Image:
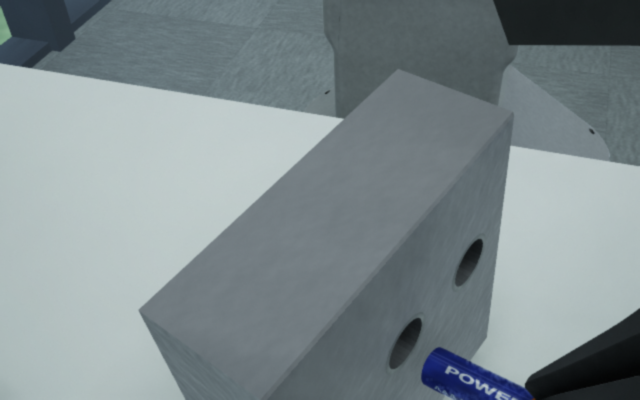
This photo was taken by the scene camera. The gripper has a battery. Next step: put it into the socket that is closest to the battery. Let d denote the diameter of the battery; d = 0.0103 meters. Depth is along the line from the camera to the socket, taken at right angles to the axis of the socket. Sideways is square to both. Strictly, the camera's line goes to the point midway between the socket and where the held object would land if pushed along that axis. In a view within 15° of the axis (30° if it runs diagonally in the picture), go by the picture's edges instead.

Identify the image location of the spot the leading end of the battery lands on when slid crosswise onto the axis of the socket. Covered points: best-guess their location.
(430, 358)
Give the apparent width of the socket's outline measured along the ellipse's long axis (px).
58 px
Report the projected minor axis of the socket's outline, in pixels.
18 px
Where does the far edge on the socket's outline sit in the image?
(413, 348)
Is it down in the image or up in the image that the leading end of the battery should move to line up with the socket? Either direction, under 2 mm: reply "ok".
ok
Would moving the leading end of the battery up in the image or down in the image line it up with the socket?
Up
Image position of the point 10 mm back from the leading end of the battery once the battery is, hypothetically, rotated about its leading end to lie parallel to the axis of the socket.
(465, 385)
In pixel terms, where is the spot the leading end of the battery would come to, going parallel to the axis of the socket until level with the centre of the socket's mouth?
(406, 350)
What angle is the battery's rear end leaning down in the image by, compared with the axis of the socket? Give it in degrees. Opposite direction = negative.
-4
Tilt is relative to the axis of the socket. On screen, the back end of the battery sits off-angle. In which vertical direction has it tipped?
Up
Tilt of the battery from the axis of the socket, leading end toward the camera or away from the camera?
Away
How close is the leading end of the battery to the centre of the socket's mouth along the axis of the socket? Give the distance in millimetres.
7 mm
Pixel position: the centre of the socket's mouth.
(405, 343)
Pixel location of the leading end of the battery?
(430, 364)
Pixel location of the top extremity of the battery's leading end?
(439, 346)
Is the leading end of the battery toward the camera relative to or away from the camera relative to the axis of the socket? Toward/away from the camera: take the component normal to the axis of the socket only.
Away
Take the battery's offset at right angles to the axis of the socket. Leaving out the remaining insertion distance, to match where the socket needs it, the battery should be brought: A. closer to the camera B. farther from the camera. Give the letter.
A
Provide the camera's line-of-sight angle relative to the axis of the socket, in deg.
72°
